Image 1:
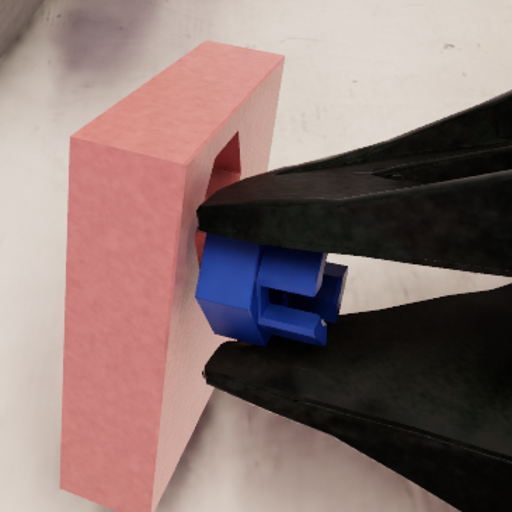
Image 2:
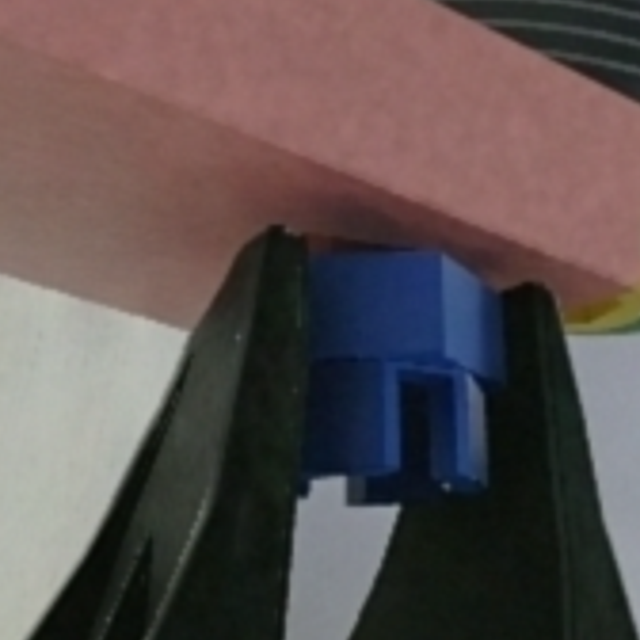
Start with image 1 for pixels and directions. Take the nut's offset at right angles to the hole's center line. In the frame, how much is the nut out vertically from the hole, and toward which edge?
12 mm, toward the bottom edge

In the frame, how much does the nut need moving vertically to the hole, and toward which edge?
12 mm, toward the top edge

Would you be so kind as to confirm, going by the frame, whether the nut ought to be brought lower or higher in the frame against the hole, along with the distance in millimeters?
Higher, 12 mm

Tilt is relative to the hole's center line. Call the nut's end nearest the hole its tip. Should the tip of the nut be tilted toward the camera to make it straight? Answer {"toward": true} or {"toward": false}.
{"toward": true}

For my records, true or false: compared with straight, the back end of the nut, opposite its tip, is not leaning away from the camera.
True

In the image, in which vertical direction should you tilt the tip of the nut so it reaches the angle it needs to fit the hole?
Up

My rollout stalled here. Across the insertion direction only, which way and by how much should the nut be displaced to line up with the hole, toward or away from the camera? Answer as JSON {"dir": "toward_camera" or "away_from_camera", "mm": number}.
{"dir": "away_from_camera", "mm": 7}

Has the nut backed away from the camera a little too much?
No
